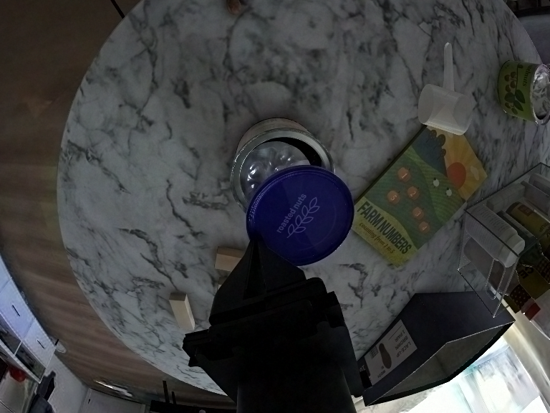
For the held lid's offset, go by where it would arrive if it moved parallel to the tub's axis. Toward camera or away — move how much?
29.0 mm toward the camera.
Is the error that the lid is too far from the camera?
Yes
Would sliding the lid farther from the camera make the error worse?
Yes
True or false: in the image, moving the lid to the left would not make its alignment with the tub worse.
True
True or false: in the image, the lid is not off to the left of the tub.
True
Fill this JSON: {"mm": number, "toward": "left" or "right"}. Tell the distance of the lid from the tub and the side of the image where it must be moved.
{"mm": 4.3, "toward": "left"}
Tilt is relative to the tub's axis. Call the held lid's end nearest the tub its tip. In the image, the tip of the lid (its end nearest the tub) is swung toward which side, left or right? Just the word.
left
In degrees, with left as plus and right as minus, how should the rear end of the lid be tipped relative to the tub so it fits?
+4°
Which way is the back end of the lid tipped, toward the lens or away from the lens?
Toward the lens
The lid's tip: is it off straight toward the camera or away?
Away, by 2°.
